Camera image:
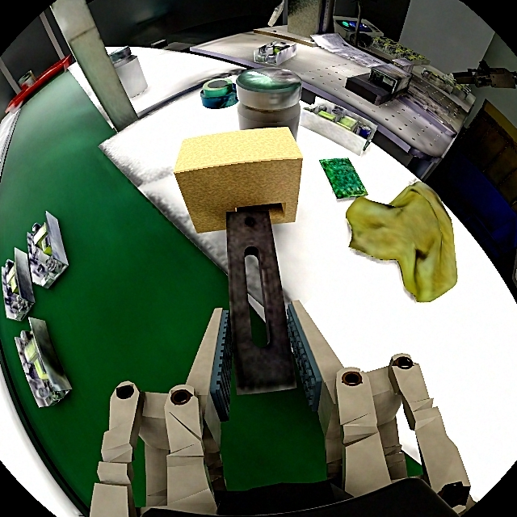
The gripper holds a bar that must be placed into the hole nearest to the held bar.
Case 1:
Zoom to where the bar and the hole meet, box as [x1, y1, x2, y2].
[140, 160, 350, 370]
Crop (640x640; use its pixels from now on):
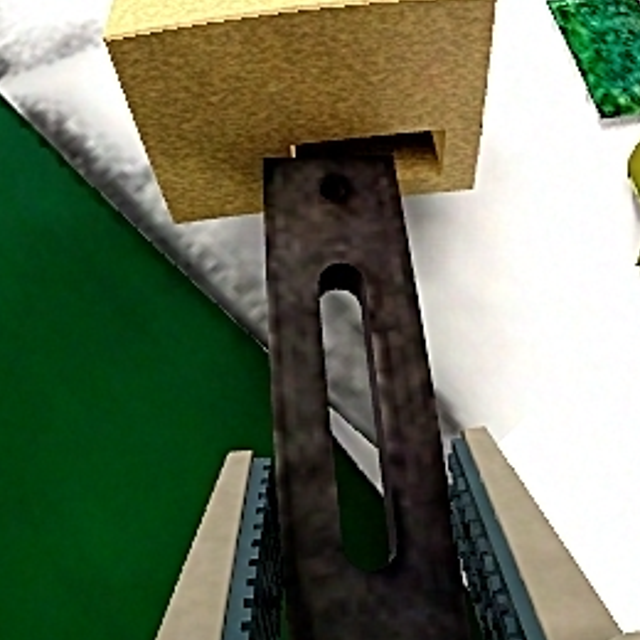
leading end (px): (327, 170)
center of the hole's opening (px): (369, 160)
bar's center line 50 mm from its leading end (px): (347, 364)
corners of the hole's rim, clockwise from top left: (290, 145), (445, 129), (442, 175), (298, 191)
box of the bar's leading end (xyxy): [262, 154, 393, 187]
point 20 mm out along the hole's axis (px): (380, 226)
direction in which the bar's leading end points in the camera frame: [-0.10, -0.86, 0.50]
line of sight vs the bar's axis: 49°
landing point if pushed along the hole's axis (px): (326, 165)
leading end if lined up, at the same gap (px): (370, 165)
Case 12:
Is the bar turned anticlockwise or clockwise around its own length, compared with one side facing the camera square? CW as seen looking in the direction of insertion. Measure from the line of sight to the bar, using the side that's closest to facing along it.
clockwise
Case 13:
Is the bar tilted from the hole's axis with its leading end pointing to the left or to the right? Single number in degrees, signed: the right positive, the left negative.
1
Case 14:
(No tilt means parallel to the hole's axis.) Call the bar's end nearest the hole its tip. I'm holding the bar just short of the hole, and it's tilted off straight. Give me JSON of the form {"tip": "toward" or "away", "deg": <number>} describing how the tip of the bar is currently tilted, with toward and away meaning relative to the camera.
{"tip": "toward", "deg": 2}
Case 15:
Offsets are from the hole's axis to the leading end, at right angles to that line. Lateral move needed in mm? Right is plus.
10 mm
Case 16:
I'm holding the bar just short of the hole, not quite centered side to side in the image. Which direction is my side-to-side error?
Leftward.
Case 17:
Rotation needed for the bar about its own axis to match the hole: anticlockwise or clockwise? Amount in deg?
anticlockwise, 7°
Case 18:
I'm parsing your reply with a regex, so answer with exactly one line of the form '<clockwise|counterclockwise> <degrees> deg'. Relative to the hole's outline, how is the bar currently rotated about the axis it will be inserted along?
clockwise 7 deg
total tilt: 2°
